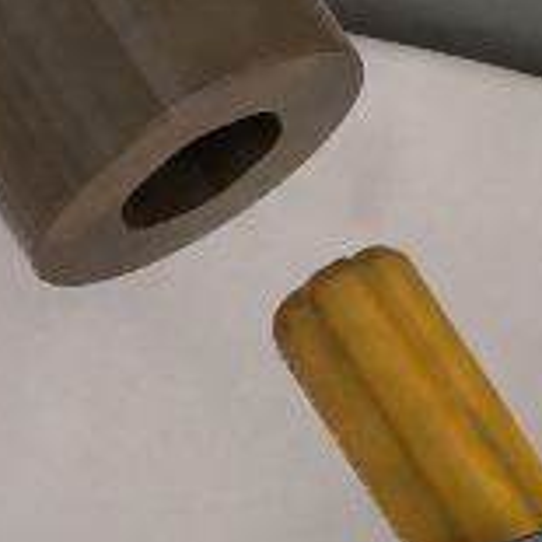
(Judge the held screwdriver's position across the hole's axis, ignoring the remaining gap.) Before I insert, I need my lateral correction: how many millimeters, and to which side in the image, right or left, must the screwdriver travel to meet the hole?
3.4 mm, left
